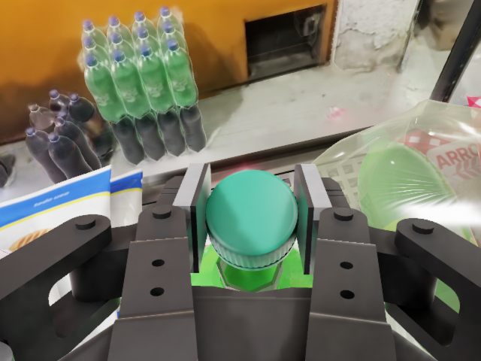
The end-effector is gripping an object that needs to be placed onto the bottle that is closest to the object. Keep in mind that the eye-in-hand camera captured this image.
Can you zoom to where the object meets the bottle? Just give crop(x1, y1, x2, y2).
crop(140, 130, 320, 310)
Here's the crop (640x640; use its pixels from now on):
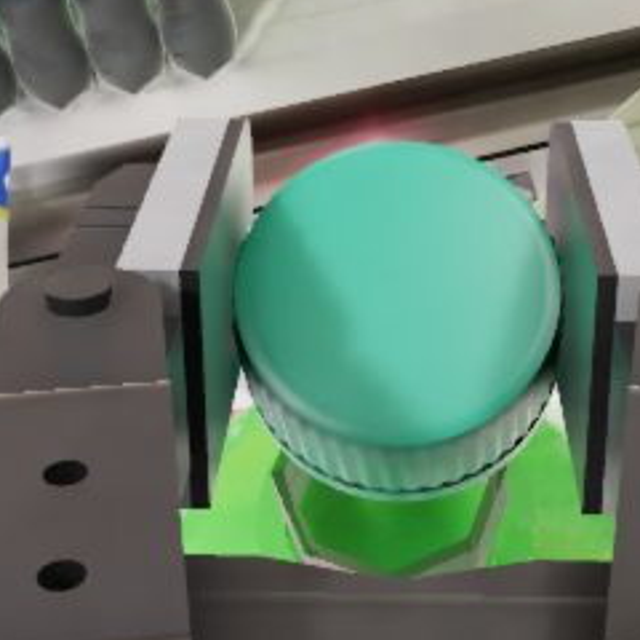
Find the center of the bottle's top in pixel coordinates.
(389, 467)
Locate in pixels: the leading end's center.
(400, 346)
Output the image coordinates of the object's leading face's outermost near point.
(418, 501)
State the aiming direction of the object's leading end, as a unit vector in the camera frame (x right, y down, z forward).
[0.05, 0.44, 0.90]
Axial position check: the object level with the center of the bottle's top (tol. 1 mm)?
no
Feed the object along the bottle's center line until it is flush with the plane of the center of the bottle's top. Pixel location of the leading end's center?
(408, 431)
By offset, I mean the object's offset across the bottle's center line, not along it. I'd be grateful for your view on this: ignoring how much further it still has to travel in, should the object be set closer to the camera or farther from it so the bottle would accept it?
closer
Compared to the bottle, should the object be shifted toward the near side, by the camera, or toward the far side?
Toward the near side, 4 mm.
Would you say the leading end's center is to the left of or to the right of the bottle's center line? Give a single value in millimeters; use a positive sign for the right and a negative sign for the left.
3
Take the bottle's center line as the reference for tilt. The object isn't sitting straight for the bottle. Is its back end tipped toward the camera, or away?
Toward
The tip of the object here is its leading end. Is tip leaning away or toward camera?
away
